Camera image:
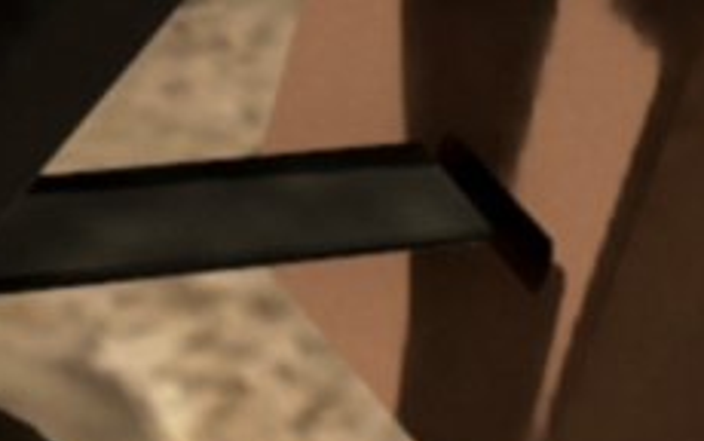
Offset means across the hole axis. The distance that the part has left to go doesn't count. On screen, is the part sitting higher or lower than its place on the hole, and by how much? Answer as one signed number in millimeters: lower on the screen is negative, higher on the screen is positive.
+1.9 mm
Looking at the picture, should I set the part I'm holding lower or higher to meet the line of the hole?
lower
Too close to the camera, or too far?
Too close.
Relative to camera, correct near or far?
Far
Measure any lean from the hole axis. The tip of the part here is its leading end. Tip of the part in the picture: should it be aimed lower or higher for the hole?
higher
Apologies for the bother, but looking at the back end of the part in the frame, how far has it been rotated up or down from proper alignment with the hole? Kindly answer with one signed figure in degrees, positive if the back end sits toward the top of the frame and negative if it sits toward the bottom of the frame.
+5°
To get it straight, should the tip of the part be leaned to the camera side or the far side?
Lean it 2° to the far side.
